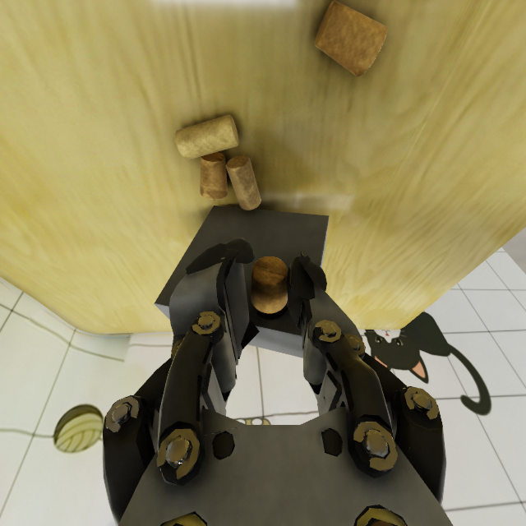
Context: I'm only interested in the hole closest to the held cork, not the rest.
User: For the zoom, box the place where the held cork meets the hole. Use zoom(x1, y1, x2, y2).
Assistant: zoom(220, 240, 330, 350)
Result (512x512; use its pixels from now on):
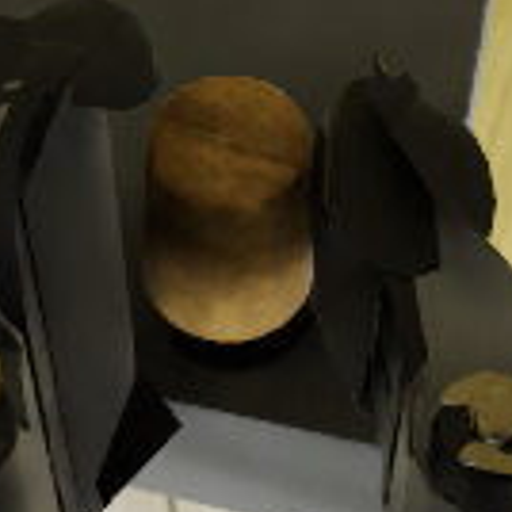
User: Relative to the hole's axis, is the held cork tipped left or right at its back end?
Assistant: Right
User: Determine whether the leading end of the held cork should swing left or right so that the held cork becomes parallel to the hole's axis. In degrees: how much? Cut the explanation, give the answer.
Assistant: Right, 5 degrees
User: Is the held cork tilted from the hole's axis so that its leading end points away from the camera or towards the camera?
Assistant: Away
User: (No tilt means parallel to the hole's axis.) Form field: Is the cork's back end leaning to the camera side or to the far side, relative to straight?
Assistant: The back end leans 6° to the camera side.
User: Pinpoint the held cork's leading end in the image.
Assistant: x=227, y=262
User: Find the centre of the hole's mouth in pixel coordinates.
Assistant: x=235, y=290
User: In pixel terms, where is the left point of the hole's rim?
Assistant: x=150, y=307
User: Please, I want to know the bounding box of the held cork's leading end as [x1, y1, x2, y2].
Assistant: [141, 187, 314, 343]
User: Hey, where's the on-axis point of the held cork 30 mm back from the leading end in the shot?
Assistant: x=228, y=142
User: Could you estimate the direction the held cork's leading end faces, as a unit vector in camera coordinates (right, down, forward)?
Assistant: [0.02, 0.55, 0.84]
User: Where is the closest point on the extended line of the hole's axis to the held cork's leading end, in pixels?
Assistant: x=229, y=261
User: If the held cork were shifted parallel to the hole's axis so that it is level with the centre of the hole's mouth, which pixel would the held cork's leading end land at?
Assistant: x=233, y=291
